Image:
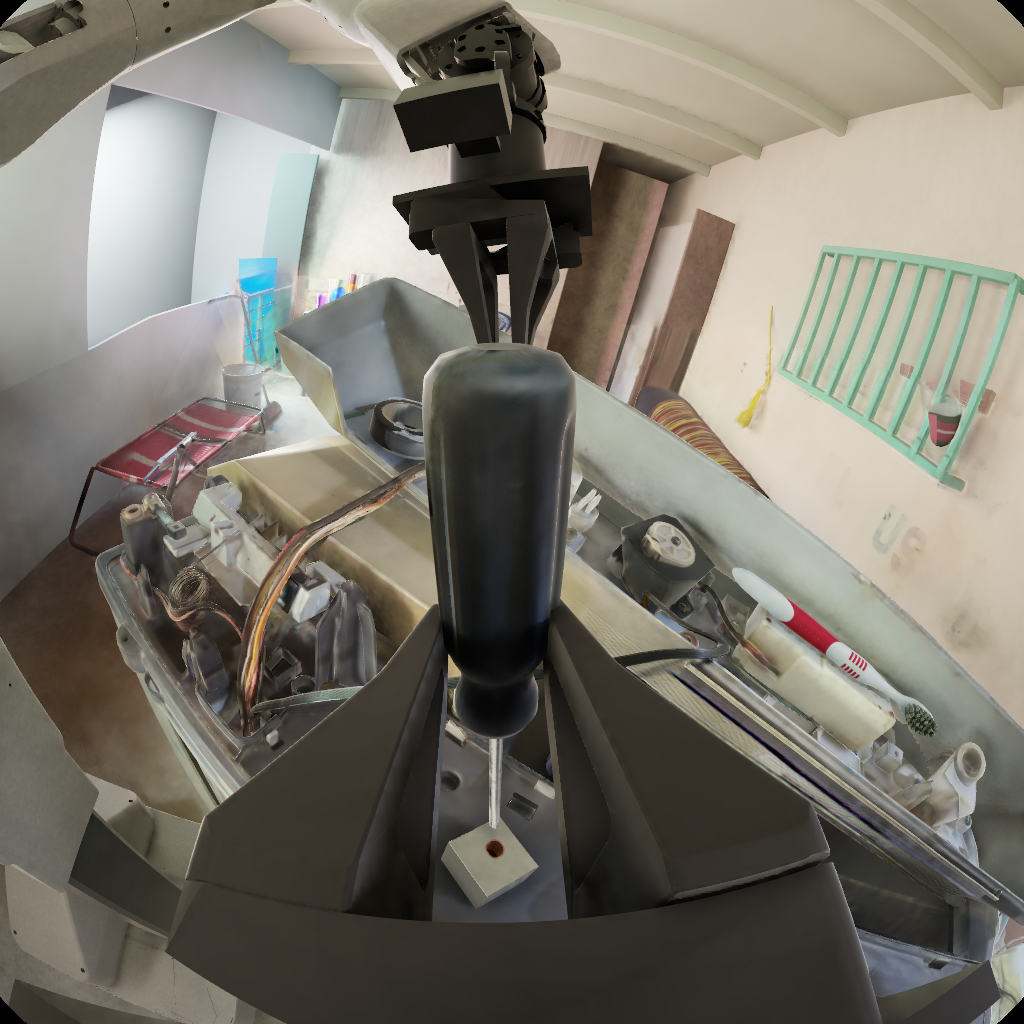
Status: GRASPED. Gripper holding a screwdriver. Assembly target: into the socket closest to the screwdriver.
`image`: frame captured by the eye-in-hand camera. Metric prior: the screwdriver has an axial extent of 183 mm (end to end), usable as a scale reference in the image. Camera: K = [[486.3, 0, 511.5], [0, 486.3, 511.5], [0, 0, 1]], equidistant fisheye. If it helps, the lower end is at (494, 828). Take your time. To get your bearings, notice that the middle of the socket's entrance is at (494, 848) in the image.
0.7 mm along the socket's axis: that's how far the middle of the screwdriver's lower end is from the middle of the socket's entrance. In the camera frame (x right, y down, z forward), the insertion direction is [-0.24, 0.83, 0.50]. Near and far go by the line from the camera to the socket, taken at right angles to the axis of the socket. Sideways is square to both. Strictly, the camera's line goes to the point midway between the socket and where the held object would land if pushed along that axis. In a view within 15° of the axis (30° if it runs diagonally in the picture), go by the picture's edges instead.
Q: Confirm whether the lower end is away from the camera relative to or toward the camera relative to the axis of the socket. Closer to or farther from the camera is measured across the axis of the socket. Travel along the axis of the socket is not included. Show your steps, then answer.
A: Lower end at (494, 828), socket at (494, 848)
Gap along the axis ≈ 0.7 mm
Pushed straight in, it lands at (493, 829)
Its miss has a component of 16.5 px away from the camera
Scale that way ≈ 2.14 px/mm
Offset = 16.5 / 2.14 = 7.7 mm
Final answer: away
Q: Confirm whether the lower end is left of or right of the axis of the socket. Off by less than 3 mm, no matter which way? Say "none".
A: left
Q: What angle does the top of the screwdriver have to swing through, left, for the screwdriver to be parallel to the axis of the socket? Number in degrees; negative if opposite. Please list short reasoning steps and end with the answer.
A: Lower end at (494, 828)
50 mm back along its center line: (493, 773)
If it were straight, that would be at (525, 777)
The difference has a component of 29.2 px left
At about 2.98 px/mm, that's 29.2 / 2.98 = 9.8 mm
Its top leans asin(9.8 / 50) = 11° that way, so its lower end points right
Final answer: -11
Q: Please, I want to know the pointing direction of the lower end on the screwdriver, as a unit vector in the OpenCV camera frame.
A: [-0.02, 0.86, 0.50]
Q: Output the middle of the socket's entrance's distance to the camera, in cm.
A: 21.1 cm
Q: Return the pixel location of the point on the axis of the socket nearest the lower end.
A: (495, 848)
